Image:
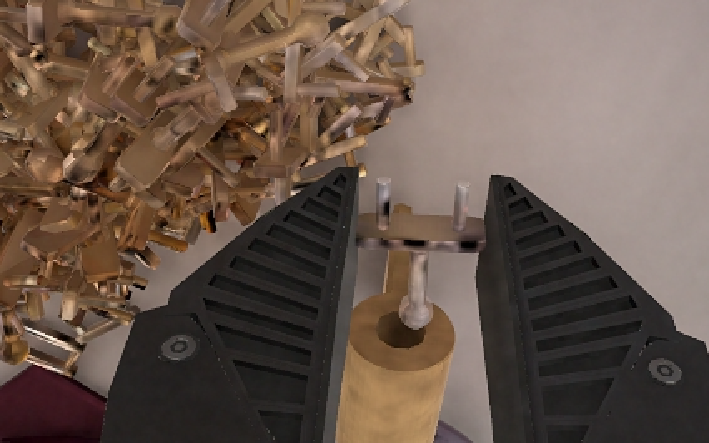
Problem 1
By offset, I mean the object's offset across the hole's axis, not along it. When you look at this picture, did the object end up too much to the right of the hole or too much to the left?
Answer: right
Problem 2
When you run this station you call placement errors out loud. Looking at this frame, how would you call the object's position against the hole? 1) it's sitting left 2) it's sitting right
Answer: 2
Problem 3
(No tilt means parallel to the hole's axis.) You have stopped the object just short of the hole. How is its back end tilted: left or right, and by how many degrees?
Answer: Left, 4°
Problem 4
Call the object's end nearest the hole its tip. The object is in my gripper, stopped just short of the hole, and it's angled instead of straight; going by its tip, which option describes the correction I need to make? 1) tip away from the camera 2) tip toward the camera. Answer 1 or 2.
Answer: 2
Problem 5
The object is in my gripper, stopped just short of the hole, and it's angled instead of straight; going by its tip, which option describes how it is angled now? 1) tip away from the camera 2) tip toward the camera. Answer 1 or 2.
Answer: 1
